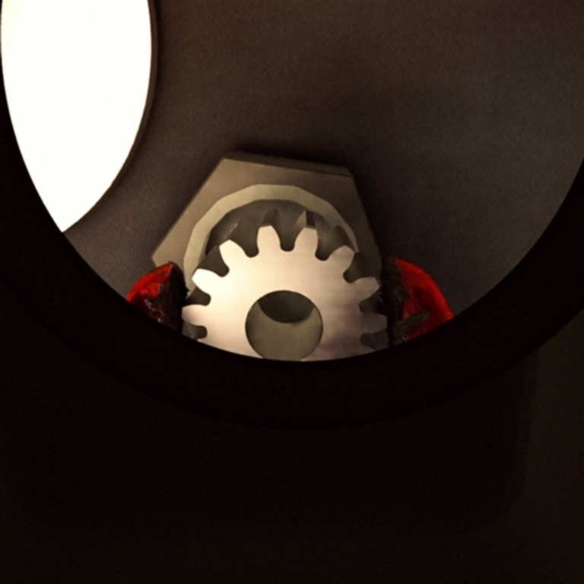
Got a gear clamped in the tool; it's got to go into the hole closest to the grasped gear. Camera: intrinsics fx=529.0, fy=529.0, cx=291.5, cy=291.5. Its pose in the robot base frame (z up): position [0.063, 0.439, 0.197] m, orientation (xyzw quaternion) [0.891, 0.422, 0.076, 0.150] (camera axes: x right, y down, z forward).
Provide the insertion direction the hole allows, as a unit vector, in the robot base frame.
[0.00, 0.00, -1.00]
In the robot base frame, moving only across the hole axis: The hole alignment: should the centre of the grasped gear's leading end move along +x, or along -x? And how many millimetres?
1.2 mm -x
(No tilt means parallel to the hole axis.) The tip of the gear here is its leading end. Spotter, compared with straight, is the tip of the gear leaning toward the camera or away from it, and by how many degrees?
Away from the camera, 4°
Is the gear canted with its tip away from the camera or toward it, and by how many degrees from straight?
Tip away from the camera, 4°
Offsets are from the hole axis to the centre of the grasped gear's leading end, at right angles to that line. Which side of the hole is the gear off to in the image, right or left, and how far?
Right, 4.0 mm
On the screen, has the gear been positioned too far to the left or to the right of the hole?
It has been positioned too far to the right.
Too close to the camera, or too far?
Too close.
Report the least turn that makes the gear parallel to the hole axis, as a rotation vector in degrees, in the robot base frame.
[1, 4, 0]
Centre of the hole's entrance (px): (273, 273)
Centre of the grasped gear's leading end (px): (286, 293)
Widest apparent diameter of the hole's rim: 150 px
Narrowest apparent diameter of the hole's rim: 142 px
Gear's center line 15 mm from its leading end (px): (285, 312)
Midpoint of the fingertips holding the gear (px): (285, 282)
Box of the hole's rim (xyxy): [197, 199, 346, 342]
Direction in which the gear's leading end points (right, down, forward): [0.01, -0.27, 0.96]
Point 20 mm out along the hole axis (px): (271, 297)
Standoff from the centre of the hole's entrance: 22.5 mm
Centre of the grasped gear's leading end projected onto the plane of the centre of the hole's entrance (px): (286, 267)
